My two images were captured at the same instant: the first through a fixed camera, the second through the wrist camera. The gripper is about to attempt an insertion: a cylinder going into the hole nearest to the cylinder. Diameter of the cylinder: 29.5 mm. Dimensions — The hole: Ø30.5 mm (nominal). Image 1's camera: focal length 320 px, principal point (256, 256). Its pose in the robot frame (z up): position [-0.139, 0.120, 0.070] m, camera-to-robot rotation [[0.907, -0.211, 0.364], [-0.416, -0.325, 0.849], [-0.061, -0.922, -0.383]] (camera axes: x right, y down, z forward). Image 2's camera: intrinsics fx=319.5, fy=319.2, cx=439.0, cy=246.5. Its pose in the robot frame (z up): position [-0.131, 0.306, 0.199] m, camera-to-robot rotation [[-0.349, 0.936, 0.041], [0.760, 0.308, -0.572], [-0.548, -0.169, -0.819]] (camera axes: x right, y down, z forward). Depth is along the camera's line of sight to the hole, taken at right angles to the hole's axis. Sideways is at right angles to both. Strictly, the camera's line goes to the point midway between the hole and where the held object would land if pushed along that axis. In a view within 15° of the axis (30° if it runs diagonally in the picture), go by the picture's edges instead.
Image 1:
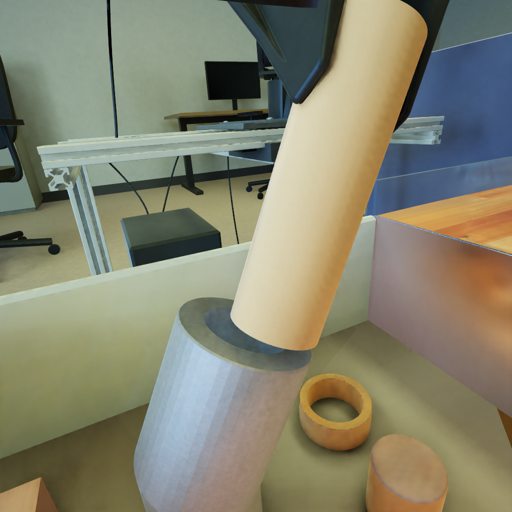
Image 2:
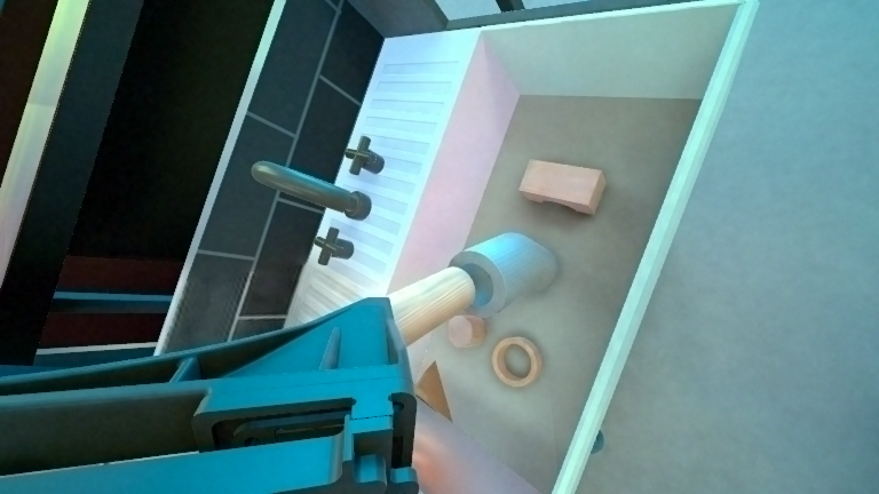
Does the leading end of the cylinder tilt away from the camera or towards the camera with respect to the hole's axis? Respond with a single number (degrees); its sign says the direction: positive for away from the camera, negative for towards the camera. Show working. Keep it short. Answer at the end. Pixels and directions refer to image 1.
If it were straight, the cylinder would be seen about 68° from end-on
It's seen about 69° from end-on
Its back end leans 69 - 68 = 1° away from the camera, so its leading end points towards the camera
Final answer: -1

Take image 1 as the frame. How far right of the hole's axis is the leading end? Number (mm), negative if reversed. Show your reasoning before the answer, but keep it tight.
Leading end at (274, 325), hole at (246, 328)
Gap along the axis ≈ 6.6 mm
Pushed straight in, it lands at (267, 343)
Its miss has a component of 24.7 px right
Scale that way ≈ 2.96 px/mm
Offset = 24.7 / 2.96 = 8.3 mm
Final answer: 8.3

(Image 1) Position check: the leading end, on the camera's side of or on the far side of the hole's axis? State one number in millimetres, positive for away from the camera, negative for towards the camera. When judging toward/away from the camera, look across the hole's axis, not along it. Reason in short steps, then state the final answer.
Image 1: leading end at (274, 325), hole at (246, 328)
Image 2: leading end at (457, 287), hole at (474, 284)
Let g be the gap along the axis, d the offset away from image 1's camera, and s the offset to the right in image 1
s ≈ 8.3 mm
In image 1 it looks 3.7 mm out along the axis: 0.91 g + 0.41 d - 0.02 s = 3.7
In image 2 it looks -4.1 mm across the axis (down is positive): 0.99 d + 0.15 s = -4.1
Solving: g = 6.7 mm, d = -5.4 mm
Final answer: -5.4

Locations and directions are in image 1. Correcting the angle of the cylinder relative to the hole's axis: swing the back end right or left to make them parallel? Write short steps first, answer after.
Leading end at (274, 325)
50 mm back along its center line: (323, 174)
If it were straight, that would be at (330, 176)
The difference has a component of 7.2 px left
At about 3.4 px/mm, that's 7.2 / 3.4 = 2.1 mm
Its back end leans asin(2.1 / 50) = 2° that way, so its leading end points right
Final answer: Right

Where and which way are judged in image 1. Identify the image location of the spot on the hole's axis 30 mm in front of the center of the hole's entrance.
(275, 248)

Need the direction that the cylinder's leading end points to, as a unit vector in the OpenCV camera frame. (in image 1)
[-0.28, 0.94, 0.18]

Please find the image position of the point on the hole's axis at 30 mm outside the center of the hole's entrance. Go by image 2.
(446, 300)

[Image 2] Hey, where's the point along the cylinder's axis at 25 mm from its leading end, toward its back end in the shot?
(434, 300)

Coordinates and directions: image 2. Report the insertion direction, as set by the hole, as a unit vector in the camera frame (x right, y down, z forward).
[0.64, -0.24, 0.73]

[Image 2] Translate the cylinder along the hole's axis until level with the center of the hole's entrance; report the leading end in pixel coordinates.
(462, 284)
